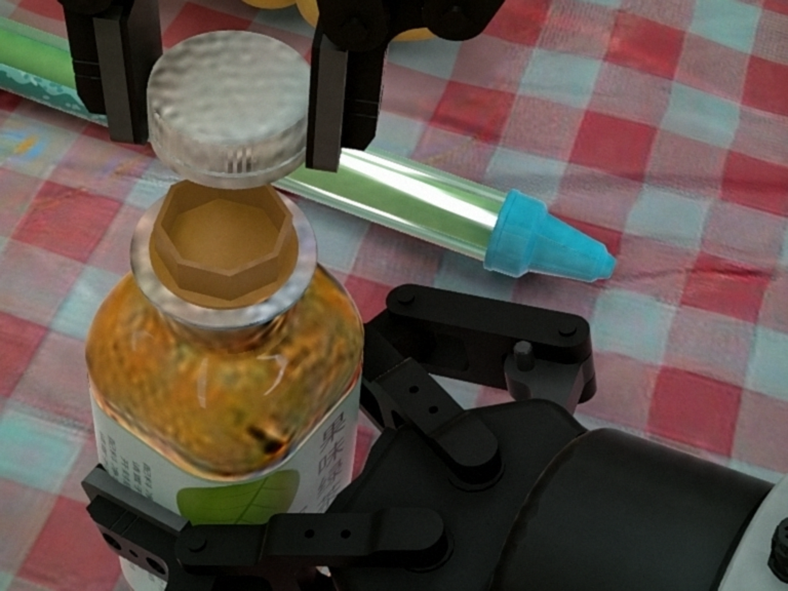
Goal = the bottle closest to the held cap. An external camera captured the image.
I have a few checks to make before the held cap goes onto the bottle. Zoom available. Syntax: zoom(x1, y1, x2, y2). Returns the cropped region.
zoom(70, 50, 390, 370)
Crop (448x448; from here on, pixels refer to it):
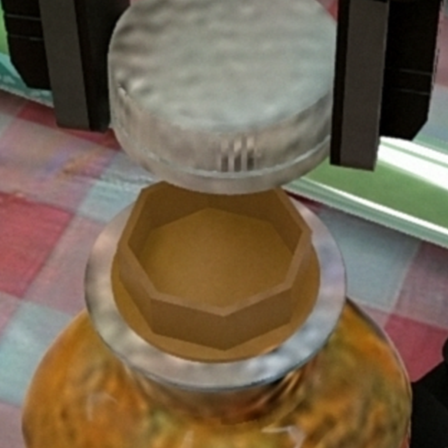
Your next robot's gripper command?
Swing the held cap's upper end 5 deg to the near side, pivoting on its bottom. Shift the held cap 3 mm left and 11 mm to the near side. Then slide it straight on.
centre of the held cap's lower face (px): [228, 111]
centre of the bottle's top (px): [215, 237]
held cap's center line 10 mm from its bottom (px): [228, 62]
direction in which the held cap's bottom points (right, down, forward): [-0.08, 0.64, 0.76]
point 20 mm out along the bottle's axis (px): [212, 153]
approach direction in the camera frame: [-0.08, 0.57, 0.82]
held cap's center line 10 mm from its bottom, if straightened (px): [228, 66]
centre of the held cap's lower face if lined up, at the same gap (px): [213, 166]
